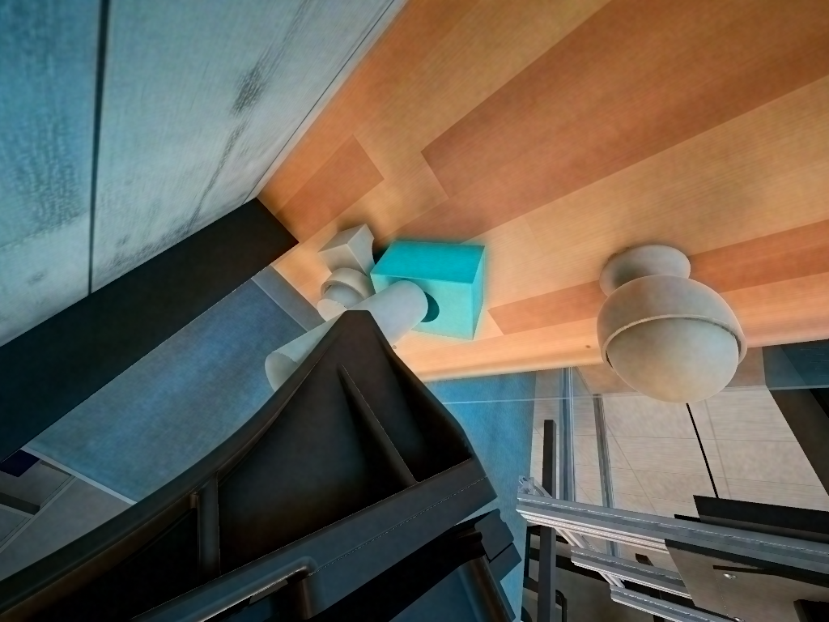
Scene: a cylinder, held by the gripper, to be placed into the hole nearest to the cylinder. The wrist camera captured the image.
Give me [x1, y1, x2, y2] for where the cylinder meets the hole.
[340, 240, 480, 380]
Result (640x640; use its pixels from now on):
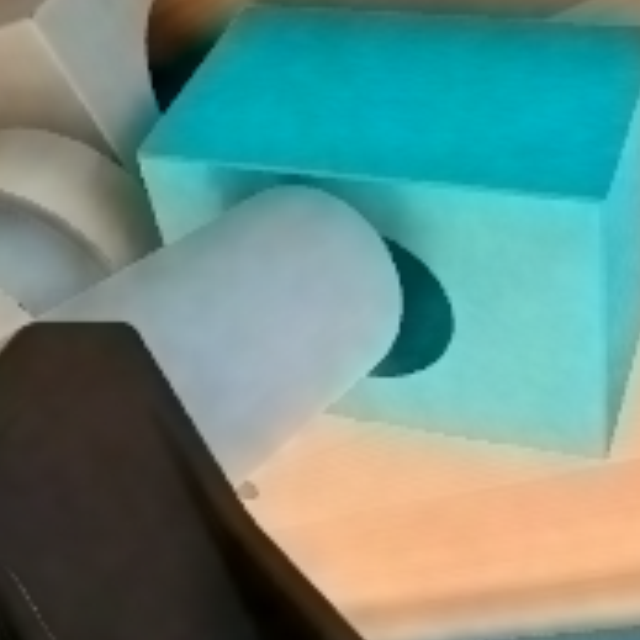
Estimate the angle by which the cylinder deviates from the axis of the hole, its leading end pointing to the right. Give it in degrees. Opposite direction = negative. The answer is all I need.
16
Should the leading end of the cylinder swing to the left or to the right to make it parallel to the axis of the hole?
Left
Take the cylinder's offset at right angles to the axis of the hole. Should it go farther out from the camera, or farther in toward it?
Farther out from the camera, 5 mm.
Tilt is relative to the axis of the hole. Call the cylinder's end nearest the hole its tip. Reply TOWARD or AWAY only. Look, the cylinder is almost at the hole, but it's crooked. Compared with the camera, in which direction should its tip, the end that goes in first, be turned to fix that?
TOWARD
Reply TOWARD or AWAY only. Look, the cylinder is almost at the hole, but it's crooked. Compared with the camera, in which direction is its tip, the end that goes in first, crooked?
AWAY
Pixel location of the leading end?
(309, 284)
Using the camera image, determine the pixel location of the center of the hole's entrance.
(354, 304)
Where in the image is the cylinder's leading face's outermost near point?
(355, 208)
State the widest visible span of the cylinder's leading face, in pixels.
209 px
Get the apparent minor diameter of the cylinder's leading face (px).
164 px
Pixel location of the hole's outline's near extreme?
(389, 239)
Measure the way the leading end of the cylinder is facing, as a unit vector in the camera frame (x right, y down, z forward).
[0.48, -0.38, 0.79]
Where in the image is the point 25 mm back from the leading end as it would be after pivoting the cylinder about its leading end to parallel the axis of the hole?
(239, 416)
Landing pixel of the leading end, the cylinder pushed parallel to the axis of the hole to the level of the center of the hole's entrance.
(322, 260)
